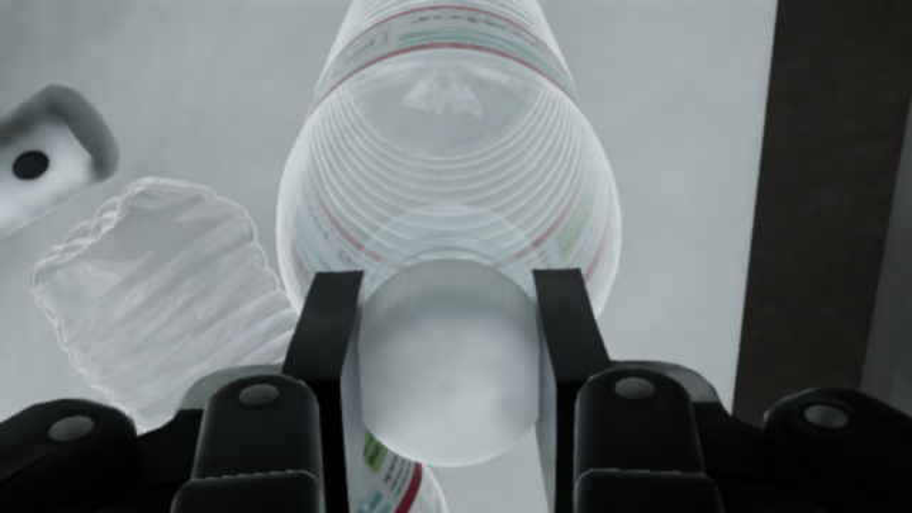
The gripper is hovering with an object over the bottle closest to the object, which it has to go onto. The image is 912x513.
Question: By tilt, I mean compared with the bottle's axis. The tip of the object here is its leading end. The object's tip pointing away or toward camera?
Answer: away

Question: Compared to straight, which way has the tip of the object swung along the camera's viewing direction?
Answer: Away from the camera

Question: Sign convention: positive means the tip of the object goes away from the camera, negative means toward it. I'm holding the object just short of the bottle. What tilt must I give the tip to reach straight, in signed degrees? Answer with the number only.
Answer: -2
